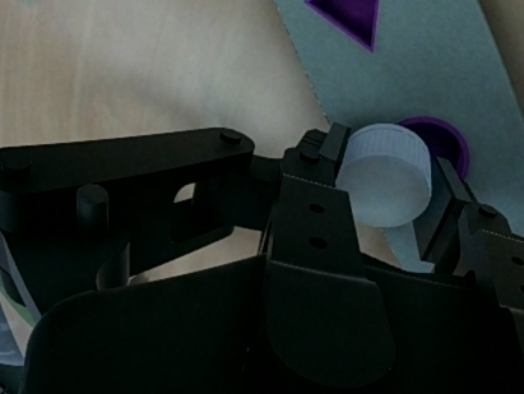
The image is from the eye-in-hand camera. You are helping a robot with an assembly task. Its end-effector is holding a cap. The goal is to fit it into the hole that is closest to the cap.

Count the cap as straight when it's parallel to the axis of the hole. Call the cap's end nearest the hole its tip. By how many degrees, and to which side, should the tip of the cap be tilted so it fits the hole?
3° to the left

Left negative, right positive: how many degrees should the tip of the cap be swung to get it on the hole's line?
-3°

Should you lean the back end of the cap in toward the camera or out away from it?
toward

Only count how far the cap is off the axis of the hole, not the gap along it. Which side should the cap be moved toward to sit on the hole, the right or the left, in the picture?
right

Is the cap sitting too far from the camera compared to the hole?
No

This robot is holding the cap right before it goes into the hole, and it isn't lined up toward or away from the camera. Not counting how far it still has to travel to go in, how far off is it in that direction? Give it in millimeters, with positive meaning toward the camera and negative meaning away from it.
+5.5 mm

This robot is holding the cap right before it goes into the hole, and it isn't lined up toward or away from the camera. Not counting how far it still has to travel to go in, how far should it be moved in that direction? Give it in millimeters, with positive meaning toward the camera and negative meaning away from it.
-5.5 mm
